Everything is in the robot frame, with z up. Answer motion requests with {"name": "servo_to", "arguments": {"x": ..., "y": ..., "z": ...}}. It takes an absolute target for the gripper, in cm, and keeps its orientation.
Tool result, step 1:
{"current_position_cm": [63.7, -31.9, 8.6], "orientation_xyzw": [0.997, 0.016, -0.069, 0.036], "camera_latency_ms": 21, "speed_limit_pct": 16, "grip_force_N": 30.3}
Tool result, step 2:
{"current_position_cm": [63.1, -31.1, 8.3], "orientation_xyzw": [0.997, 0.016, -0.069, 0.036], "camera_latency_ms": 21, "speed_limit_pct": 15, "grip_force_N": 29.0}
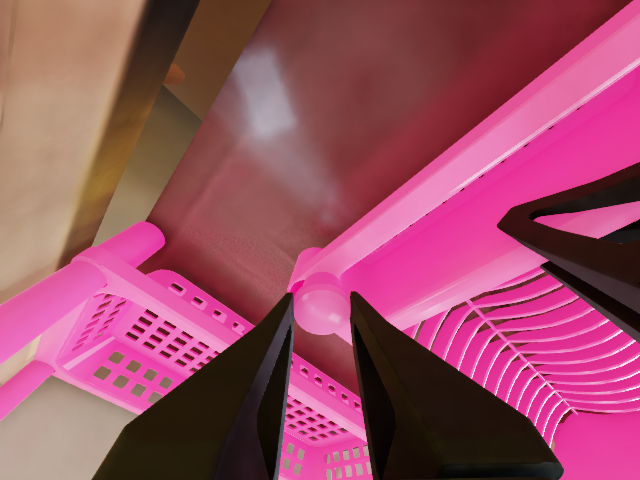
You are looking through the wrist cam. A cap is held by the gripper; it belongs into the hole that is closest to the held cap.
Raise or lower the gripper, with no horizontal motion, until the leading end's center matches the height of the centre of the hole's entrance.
{"name": "servo_to", "arguments": {"x": 63.1, "y": -31.1, "z": 7.7}}
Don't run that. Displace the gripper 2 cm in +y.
{"name": "servo_to", "arguments": {"x": 63.1, "y": -29.1, "z": 8.3}}
